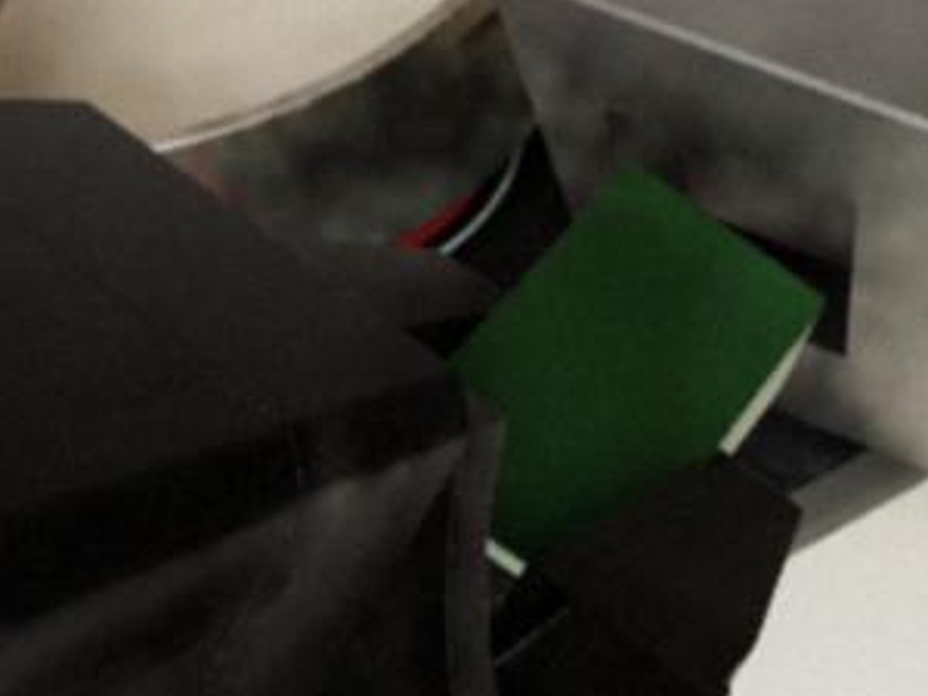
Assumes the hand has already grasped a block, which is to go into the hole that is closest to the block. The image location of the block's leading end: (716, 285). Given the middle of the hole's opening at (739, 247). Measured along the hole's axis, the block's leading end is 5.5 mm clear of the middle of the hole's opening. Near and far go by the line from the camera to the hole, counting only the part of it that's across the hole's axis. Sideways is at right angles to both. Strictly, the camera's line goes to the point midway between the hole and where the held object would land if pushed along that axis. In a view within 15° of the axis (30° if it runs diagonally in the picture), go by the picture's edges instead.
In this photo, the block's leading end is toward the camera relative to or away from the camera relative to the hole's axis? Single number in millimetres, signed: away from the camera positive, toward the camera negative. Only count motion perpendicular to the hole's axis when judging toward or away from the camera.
0.4

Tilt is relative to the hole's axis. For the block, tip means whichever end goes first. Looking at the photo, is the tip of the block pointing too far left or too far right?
It's pointing too far right.

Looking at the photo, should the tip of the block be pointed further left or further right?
It should be pointed further left.

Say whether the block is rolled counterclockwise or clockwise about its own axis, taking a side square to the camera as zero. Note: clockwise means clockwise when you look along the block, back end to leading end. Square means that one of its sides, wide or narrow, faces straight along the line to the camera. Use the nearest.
counterclockwise

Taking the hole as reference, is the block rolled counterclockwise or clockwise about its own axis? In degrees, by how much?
clockwise, 11 deg

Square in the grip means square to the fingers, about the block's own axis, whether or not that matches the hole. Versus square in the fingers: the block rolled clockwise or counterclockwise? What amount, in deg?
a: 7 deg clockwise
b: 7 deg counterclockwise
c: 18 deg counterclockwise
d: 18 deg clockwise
a

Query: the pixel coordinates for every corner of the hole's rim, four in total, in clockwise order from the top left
(603, 107), (857, 203), (845, 357), (649, 282)

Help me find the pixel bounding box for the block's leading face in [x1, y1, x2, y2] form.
[628, 156, 829, 385]

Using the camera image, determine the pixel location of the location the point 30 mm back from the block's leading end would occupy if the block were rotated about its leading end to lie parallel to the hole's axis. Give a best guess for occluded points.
(593, 516)

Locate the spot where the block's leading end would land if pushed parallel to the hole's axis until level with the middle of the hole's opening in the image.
(736, 247)
